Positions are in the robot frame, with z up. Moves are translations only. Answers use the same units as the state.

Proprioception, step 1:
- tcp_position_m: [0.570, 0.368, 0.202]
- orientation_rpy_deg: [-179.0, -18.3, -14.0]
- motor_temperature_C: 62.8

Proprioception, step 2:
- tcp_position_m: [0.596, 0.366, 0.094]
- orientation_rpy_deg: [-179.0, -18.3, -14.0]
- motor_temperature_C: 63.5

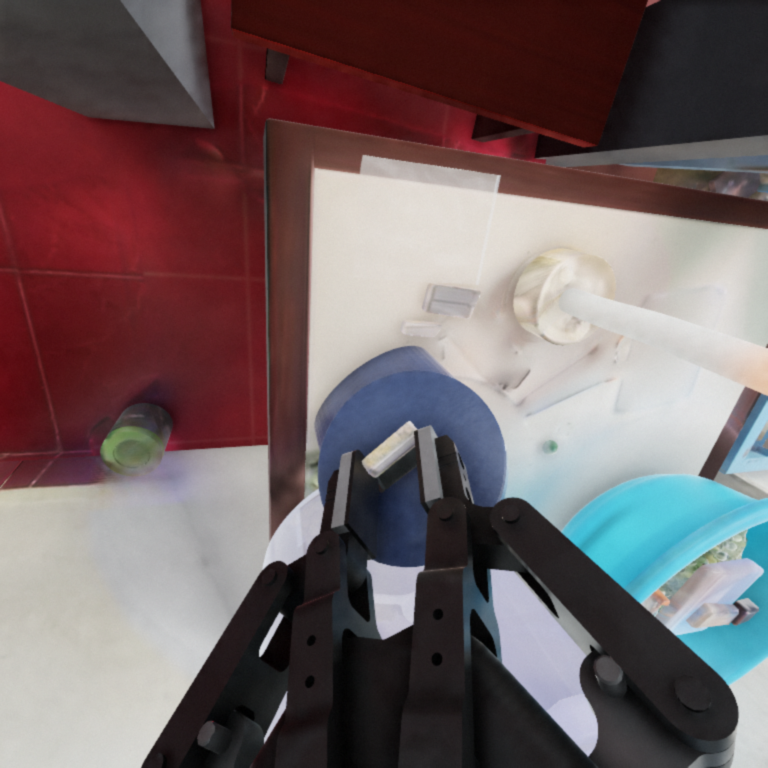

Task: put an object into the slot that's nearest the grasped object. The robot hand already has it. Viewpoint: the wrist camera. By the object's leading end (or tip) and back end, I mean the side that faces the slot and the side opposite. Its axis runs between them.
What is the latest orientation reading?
[-179.0, -18.3, -14.0]
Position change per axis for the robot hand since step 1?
[0.026, -0.002, -0.108]
